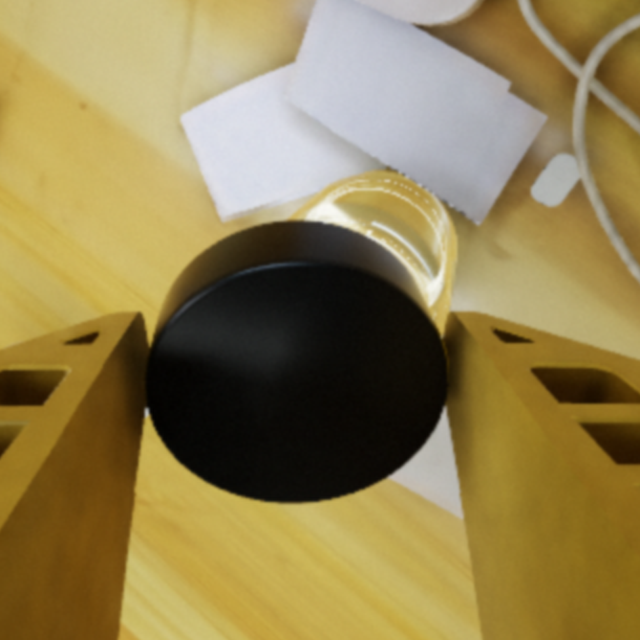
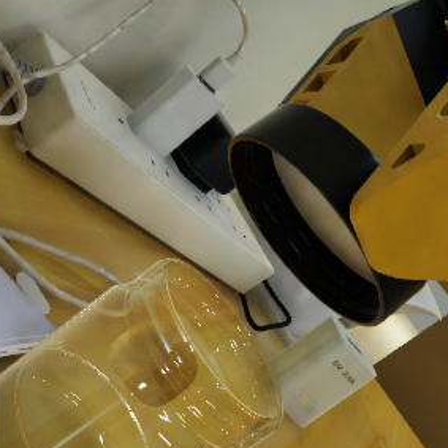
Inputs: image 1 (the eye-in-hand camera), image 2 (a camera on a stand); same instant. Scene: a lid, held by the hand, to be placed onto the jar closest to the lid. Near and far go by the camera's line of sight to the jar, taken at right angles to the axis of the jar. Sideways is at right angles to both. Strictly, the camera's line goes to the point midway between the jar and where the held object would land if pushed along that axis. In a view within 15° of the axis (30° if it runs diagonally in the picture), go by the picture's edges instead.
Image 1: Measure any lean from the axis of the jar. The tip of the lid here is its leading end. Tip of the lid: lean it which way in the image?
Right
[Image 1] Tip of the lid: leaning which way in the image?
Left
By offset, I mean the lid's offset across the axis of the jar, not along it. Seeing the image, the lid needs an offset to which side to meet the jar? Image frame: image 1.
The right
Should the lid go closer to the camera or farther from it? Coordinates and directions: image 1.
Farther
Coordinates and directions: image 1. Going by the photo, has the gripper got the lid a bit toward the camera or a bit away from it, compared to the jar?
A bit toward the camera, 8.2 mm.
